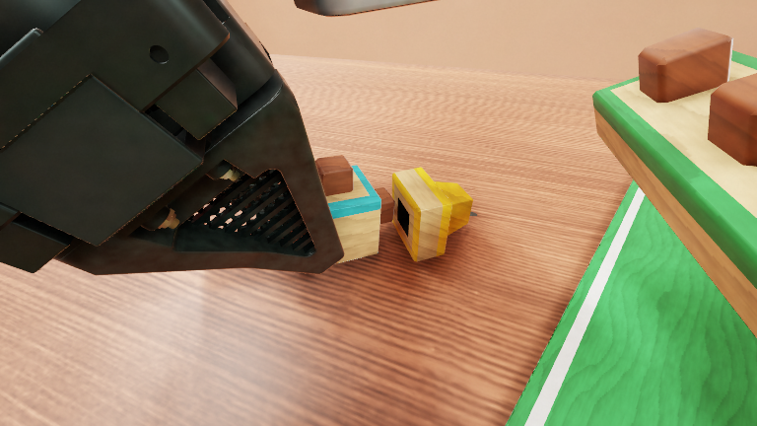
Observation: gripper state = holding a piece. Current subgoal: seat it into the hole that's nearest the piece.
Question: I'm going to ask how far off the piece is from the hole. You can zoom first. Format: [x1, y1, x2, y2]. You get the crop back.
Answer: [320, 140, 430, 250]
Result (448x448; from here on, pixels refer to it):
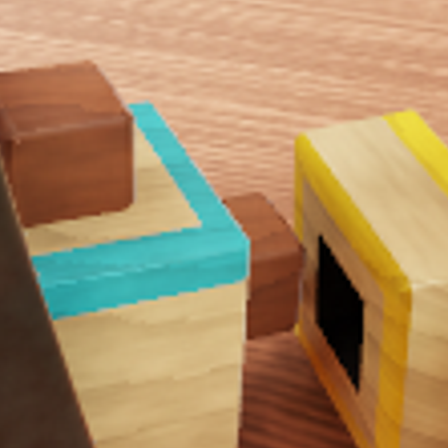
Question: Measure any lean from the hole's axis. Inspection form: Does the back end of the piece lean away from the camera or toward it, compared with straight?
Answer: The back end leans 5° toward the camera.
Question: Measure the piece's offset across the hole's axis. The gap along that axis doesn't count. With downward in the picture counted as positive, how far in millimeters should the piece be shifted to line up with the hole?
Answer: +8 mm
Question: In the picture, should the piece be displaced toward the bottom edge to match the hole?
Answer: Yes
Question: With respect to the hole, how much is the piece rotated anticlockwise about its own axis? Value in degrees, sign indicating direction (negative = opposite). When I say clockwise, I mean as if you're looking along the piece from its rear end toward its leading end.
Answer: 1
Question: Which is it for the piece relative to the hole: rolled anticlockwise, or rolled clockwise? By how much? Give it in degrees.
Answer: 1° anticlockwise
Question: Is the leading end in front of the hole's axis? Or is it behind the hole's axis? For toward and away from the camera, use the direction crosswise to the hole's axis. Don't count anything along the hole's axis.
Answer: behind
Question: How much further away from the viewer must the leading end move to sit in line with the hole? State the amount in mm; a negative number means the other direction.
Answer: -7
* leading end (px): (284,259)
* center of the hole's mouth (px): (338,313)
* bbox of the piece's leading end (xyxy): [259, 183, 312, 337]
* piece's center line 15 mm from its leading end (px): (165,283)
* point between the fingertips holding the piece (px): (7,402)
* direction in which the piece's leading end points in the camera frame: [0.93, -0.19, 0.32]
